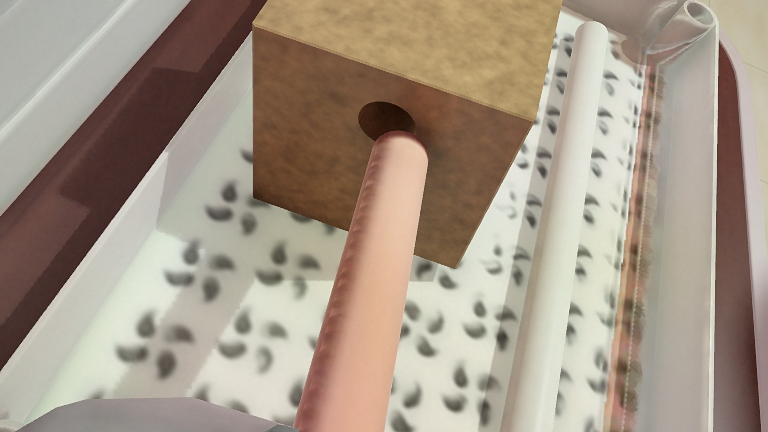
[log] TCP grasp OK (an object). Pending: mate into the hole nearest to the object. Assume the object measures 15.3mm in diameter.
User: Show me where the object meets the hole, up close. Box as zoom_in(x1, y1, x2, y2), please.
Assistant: zoom_in(250, 50, 580, 380)
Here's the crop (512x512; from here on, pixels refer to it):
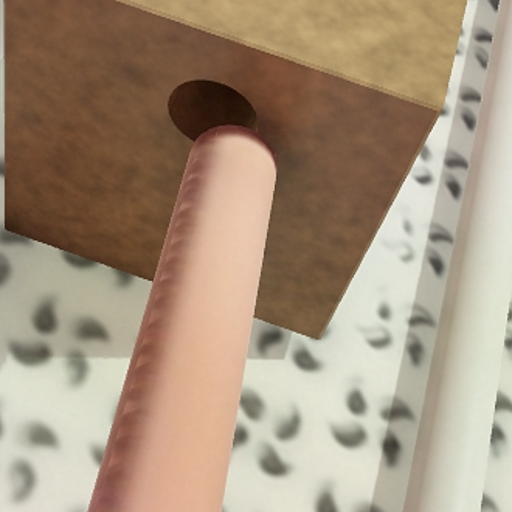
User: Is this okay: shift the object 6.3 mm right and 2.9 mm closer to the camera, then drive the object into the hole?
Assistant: No. That move goes the wrong way. Tilt the object's back end 4.5° left and 14.7° farther from the camera, pivoting on its leading end. Move the object 6.3 mm left and 2.9 mm closer to the camera. Then slide it straight in.
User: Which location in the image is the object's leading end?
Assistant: (233, 162)
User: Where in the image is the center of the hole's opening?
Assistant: (212, 116)
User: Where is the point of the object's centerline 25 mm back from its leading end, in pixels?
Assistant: (212, 254)
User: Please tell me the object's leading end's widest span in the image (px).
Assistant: 89
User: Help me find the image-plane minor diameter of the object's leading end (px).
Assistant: 73
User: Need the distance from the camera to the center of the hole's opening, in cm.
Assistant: 17.4 cm
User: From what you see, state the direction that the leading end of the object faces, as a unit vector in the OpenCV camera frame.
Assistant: [0.15, -0.64, 0.76]
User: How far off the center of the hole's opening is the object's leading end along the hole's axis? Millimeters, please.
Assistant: 5.6 mm
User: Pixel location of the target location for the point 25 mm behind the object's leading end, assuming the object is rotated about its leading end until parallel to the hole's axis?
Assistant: (189, 275)
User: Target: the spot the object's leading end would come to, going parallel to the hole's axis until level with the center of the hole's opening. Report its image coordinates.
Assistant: (241, 140)
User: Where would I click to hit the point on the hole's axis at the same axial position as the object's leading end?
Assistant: (203, 138)
